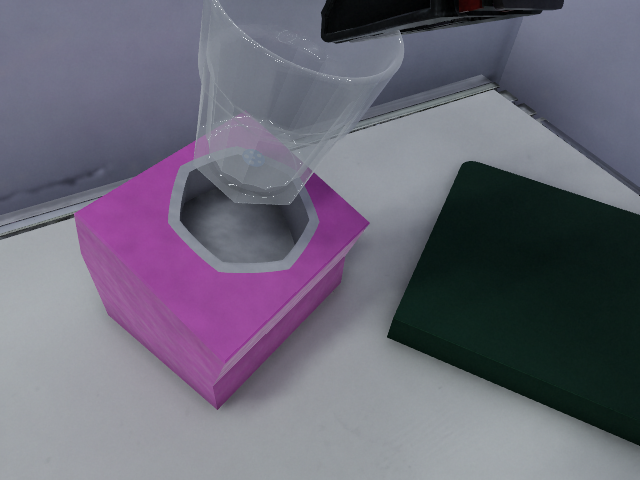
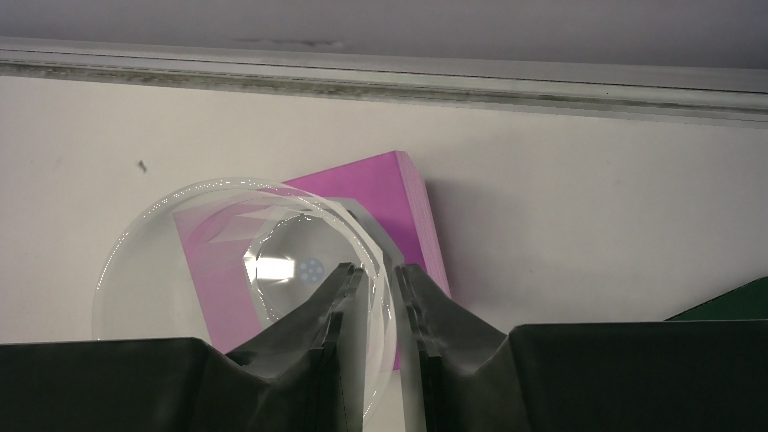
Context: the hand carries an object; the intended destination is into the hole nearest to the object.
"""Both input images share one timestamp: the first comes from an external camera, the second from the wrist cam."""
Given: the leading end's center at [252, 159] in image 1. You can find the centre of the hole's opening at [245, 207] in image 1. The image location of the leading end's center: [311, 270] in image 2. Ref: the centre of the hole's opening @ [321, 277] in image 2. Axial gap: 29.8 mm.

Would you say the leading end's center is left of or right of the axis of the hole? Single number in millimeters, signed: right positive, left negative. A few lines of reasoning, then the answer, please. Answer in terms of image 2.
Leading end at [311, 270], hole at [321, 277]
Gap along the axis ≈ 29.8 mm
Pushed straight in, it lands at [329, 257]
Its miss has a component of 8.0 px right
Scale that way ≈ 1.88 px/mm
Offset = 8.0 / 1.88 = 4.3 mm
So: 4.3
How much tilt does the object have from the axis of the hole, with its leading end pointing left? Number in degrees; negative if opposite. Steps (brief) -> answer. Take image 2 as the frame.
Leading end at [311, 270]
50 mm back along its center line: [281, 297]
If it were straight, that would be at [267, 302]
The difference has a component of 13.4 px right
At about 2.7 px/mm, that's 13.4 / 2.7 = 5.0 mm
Its back end leans asin(5.0 / 50) = 6° that way, so its leading end points left
So: 6
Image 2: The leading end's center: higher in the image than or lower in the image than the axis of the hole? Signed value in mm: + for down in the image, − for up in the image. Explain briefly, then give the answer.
Leading end at [311, 270], hole at [321, 277]
Gap along the axis ≈ 29.8 mm
Pushed straight in, it lands at [329, 257]
Its miss has a component of 20.2 px up in the image
Scale that way ≈ 1.9 px/mm
Offset = 20.2 / 1.9 = 10.6 mm
So: -10.6
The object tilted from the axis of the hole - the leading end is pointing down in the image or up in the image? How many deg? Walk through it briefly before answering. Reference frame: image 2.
Leading end at [311, 270]
50 mm back along its center line: [281, 297]
If it were straight, that would be at [267, 302]
The difference has a component of 5.3 px up in the image
At about 2.76 px/mm, that's 5.3 / 2.76 = 1.9 mm
Its back end leans asin(1.9 / 50) = 2° that way, so its leading end points down in the image
So: down, 2°
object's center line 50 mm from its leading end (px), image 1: [281, 87]
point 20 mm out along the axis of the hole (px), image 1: [252, 187]
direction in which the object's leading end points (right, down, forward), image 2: [0.07, -0.08, 0.99]
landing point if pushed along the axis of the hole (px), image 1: [242, 190]
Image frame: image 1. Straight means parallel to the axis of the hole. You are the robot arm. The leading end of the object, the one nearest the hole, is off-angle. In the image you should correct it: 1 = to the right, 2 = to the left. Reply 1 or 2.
1
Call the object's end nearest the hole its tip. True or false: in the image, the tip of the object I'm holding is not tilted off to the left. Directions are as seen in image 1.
False
